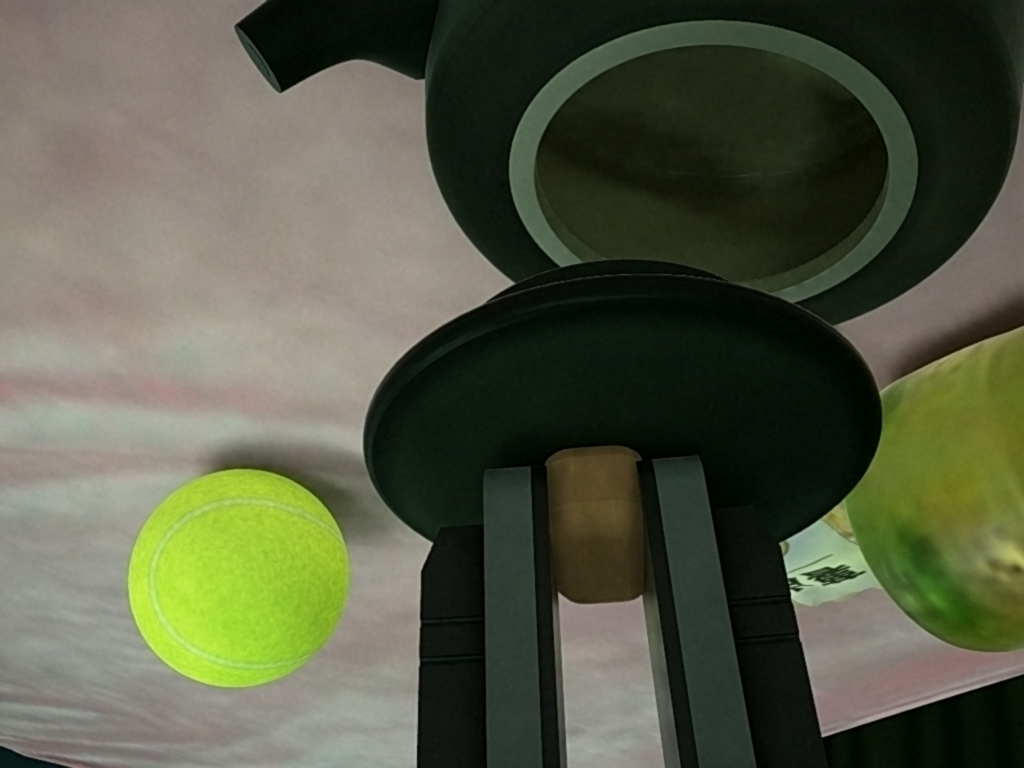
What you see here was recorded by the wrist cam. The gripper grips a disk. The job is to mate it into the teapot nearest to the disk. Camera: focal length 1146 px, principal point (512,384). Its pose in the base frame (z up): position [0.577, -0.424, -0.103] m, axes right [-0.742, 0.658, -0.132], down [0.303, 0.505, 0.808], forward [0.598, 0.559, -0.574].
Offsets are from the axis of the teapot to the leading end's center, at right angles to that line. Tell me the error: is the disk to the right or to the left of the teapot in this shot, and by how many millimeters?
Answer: To the left, 10.6 millimeters
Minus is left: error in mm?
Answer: -10.6 mm
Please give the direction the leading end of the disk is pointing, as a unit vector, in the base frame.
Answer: [0.13, -0.07, -0.99]
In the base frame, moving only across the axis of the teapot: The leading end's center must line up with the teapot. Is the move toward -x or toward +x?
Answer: -x
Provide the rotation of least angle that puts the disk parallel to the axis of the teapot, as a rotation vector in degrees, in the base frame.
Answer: [4, 7, 0]
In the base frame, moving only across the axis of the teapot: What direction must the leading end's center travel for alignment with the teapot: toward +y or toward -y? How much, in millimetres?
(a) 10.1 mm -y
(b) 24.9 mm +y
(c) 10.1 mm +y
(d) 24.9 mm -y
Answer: c
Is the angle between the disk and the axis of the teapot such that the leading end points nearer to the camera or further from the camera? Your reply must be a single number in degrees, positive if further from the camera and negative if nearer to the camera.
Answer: 1
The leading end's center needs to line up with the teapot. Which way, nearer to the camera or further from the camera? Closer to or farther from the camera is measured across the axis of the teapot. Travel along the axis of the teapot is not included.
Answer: further
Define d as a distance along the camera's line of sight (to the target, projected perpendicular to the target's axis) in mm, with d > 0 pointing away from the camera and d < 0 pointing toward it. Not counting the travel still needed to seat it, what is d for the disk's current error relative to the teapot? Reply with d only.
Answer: -4.5
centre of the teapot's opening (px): (706,188)
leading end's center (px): (612,373)
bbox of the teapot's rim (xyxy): [534, 46, 890, 300]
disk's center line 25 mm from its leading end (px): (627,552)
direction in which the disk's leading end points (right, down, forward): [-0.01, -0.80, 0.60]
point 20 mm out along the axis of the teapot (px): (701,294)
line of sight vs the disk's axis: 53°
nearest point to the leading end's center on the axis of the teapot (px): (696,401)
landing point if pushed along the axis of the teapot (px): (634,162)
